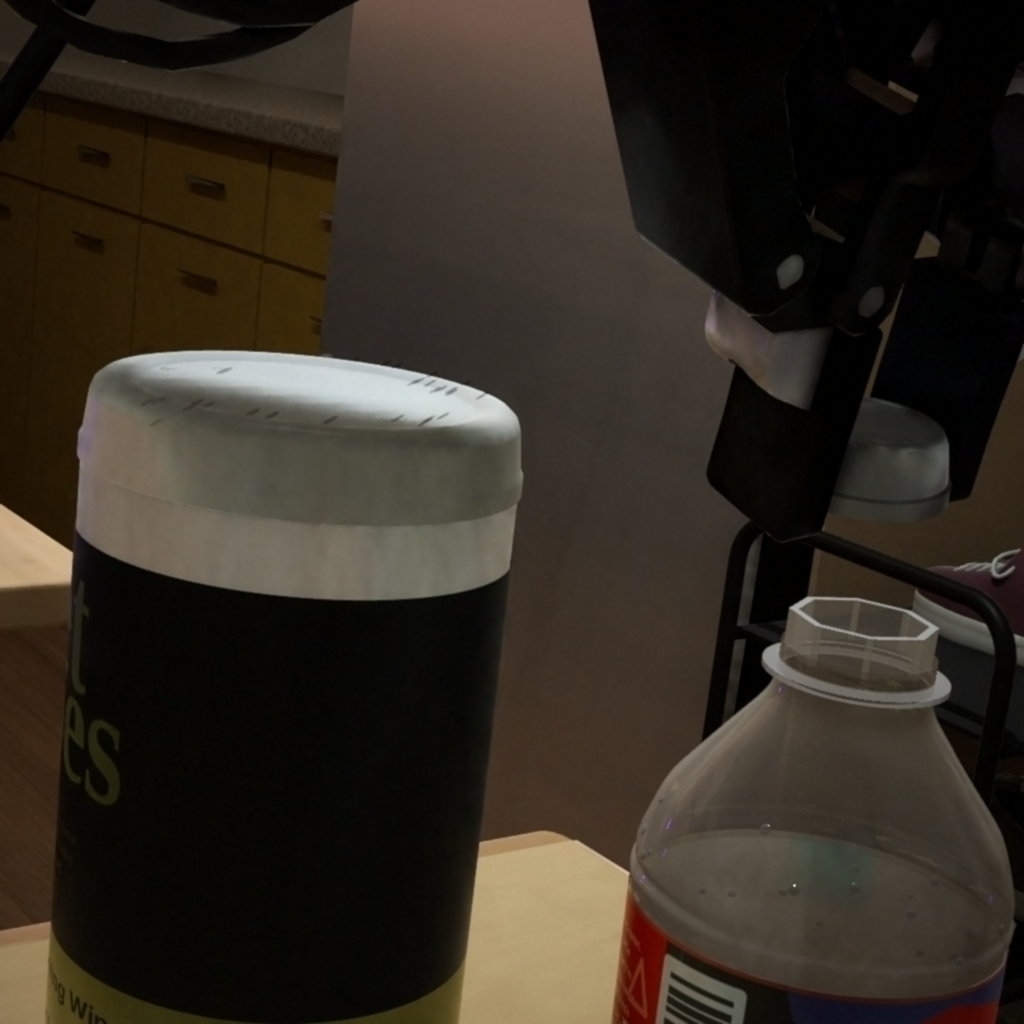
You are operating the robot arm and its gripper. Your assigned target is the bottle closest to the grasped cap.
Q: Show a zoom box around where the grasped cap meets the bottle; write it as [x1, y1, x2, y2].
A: [674, 380, 1024, 730]
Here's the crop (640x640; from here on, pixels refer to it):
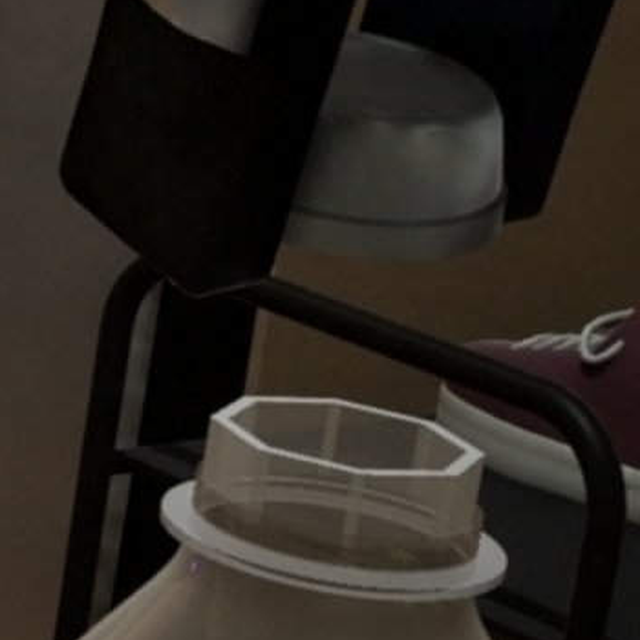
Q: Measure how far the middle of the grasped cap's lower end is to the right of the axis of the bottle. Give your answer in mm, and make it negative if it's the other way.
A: -4.6
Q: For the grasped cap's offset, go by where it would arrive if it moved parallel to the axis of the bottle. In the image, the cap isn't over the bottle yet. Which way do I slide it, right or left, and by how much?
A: Right, 4.6 mm
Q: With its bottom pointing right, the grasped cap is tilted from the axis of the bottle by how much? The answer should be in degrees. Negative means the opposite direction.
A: -1
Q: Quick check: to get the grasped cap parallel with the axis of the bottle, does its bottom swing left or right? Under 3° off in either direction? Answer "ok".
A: ok
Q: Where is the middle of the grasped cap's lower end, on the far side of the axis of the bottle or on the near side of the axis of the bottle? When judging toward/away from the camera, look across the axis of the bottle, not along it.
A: Far side
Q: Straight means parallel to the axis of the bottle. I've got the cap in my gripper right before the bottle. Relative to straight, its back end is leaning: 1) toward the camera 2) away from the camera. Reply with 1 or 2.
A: 1
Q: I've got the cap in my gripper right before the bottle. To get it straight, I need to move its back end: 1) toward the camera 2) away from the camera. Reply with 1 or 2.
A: 2
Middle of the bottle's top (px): (347, 434)
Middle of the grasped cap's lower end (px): (335, 193)
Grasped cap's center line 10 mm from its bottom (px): (354, 91)
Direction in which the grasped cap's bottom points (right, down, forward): [-0.10, 0.91, 0.40]
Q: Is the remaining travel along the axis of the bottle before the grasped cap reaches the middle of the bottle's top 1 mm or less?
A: No
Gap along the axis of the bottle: 21.1 mm
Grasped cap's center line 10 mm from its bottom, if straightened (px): (352, 85)
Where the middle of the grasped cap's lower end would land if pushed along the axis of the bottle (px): (298, 416)
